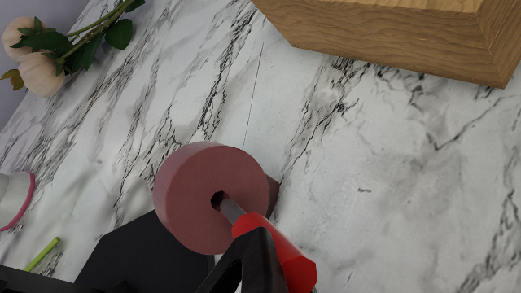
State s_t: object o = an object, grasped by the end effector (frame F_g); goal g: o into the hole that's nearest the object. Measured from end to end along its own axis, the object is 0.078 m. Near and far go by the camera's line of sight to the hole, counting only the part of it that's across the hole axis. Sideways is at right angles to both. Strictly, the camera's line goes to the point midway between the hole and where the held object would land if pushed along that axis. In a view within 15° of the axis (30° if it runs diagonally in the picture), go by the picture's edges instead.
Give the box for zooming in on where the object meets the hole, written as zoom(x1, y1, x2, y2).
zoom(170, 140, 270, 240)
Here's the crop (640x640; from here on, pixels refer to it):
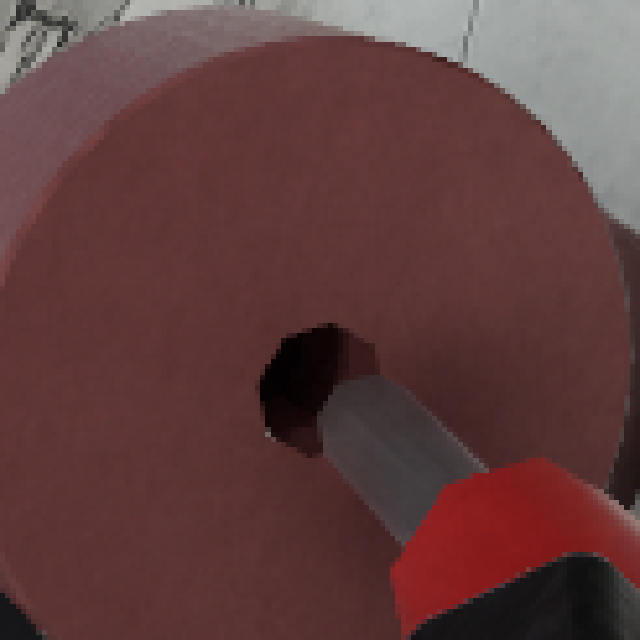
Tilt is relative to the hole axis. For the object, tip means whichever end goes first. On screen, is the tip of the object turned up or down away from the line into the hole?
up
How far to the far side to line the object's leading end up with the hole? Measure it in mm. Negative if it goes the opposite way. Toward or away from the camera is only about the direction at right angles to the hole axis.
0.5
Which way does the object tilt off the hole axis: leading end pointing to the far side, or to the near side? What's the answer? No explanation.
far side
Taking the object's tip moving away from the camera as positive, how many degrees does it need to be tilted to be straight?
-2°
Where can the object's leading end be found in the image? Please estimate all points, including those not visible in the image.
(347, 401)
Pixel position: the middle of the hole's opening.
(321, 390)
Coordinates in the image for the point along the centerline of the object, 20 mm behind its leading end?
(431, 492)
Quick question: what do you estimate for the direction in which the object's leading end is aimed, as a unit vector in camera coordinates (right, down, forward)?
[-0.36, -0.19, 0.92]
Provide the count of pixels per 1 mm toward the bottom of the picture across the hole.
13.4
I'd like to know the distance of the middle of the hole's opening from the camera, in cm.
21.4 cm
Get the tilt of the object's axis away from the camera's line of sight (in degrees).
24
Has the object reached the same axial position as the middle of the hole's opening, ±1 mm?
no
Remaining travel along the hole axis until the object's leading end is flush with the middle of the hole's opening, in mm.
6.0 mm
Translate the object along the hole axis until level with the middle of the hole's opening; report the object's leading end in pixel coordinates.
(317, 384)
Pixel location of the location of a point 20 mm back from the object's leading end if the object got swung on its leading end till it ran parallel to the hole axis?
(459, 465)
